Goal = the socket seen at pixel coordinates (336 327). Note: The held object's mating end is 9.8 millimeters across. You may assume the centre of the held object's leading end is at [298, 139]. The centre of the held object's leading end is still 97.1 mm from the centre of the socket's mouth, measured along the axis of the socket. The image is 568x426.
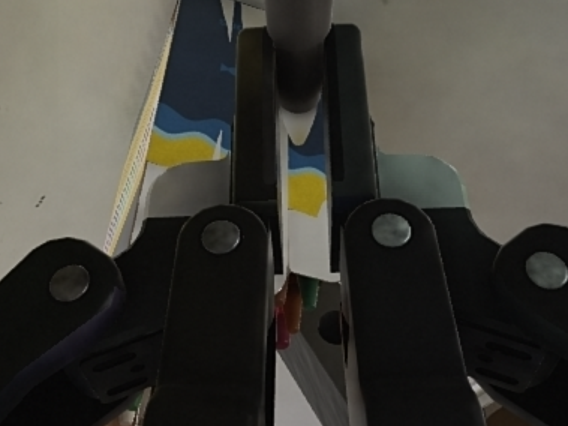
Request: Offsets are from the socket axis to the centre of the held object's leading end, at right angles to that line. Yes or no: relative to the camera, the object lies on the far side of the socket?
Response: No
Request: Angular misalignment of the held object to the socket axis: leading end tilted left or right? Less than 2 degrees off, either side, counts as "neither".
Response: neither
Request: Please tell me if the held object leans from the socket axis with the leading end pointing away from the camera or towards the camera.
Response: Away
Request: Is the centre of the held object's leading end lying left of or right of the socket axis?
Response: Left
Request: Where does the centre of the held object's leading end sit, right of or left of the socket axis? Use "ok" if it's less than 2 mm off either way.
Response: Left
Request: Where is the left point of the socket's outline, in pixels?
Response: [317, 326]
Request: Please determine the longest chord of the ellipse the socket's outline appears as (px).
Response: 38
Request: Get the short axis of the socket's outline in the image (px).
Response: 34
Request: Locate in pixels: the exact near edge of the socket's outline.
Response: [336, 344]
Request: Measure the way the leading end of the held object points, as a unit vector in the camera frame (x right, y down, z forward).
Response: [0.03, 0.43, 0.90]
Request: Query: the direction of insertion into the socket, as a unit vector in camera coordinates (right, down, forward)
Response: [0.02, 0.76, 0.65]
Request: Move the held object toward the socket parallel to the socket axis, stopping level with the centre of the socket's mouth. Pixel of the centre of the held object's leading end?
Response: [298, 354]
